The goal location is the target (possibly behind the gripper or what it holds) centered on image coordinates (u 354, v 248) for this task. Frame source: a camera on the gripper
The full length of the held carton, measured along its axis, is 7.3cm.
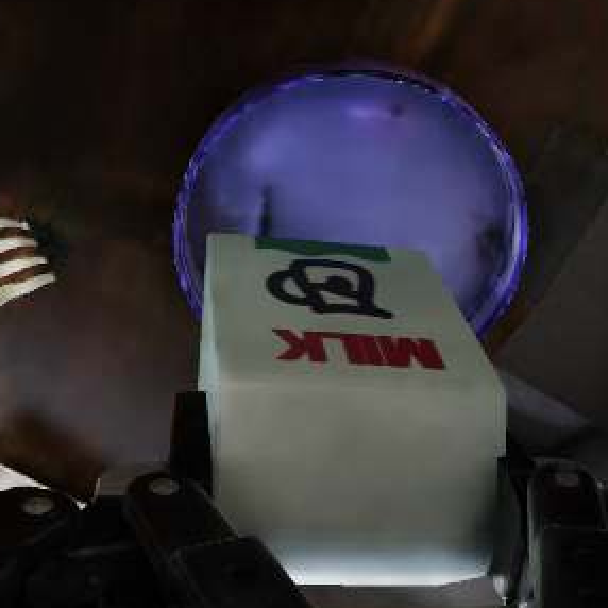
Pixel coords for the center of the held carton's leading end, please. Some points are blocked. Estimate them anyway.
(307, 334)
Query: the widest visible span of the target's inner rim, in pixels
343
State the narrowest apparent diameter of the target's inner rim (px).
309
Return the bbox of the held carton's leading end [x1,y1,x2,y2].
[192, 230, 431, 422]
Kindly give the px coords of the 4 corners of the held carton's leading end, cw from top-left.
(208, 230), (431, 248), (389, 422), (192, 411)
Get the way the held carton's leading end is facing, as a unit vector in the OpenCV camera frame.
[0.03, -0.54, 0.84]
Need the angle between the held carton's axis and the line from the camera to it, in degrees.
33
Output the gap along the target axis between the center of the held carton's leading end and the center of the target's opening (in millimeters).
26
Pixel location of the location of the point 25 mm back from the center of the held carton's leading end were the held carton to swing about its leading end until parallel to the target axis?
(313, 399)
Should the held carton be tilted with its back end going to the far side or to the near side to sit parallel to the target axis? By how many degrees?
1 degree to the far side
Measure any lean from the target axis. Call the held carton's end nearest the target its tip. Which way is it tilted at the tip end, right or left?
left
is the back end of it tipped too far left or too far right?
right
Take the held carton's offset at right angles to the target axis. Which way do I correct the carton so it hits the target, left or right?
right
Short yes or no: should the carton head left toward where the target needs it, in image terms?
No
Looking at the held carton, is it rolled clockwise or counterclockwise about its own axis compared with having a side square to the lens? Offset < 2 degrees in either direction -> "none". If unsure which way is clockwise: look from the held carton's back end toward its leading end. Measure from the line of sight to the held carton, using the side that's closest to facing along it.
clockwise
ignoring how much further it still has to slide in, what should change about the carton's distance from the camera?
make it closer
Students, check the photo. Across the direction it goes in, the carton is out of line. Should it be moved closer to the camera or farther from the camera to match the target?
Closer
